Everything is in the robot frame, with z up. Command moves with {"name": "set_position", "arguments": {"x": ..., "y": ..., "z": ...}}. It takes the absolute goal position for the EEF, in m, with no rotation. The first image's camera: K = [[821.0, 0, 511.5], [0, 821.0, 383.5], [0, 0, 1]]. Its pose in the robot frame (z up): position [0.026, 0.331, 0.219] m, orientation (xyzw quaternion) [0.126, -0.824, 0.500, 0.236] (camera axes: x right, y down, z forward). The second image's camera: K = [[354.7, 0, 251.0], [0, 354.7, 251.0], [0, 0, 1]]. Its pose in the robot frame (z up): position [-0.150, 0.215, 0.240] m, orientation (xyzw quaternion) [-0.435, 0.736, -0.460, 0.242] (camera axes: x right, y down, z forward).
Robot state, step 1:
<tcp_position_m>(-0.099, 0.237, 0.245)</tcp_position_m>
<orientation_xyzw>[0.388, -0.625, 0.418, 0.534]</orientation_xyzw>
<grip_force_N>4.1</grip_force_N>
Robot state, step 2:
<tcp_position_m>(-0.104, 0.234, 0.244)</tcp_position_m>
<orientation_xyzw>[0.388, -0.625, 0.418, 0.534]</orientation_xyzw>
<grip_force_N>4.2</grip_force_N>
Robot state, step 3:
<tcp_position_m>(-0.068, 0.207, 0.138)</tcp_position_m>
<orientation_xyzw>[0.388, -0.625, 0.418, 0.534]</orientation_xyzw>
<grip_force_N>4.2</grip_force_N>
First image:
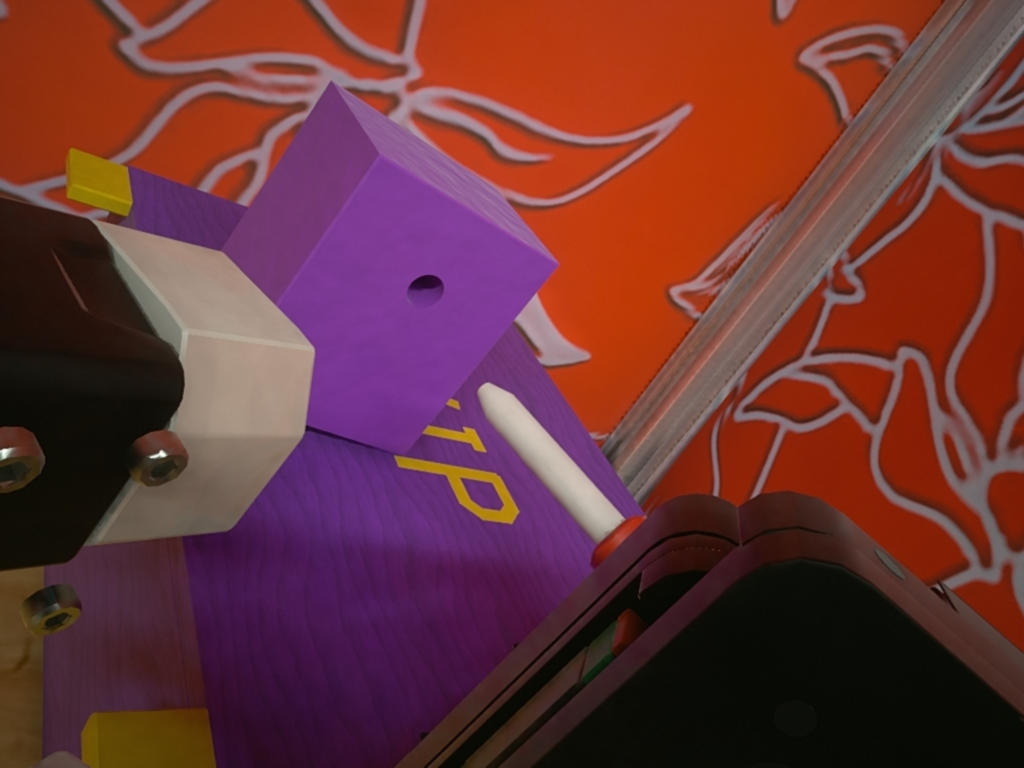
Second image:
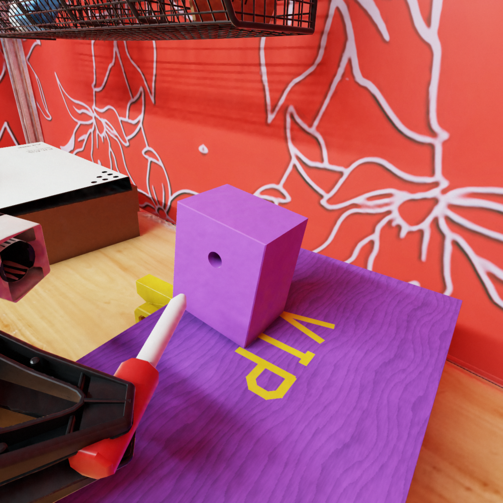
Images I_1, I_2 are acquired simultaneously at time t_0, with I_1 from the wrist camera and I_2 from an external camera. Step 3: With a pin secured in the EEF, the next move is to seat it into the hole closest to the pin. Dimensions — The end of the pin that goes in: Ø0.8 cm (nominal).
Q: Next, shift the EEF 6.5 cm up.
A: {"name": "set_position", "arguments": {"x": -0.068, "y": 0.207, "z": 0.203}}
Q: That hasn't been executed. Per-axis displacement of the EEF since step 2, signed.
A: (0.036, -0.027, -0.106)
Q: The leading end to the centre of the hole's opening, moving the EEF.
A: {"name": "set_position", "arguments": {"x": -0.049, "y": 0.182, "z": 0.142}}
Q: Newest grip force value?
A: 4.2 N
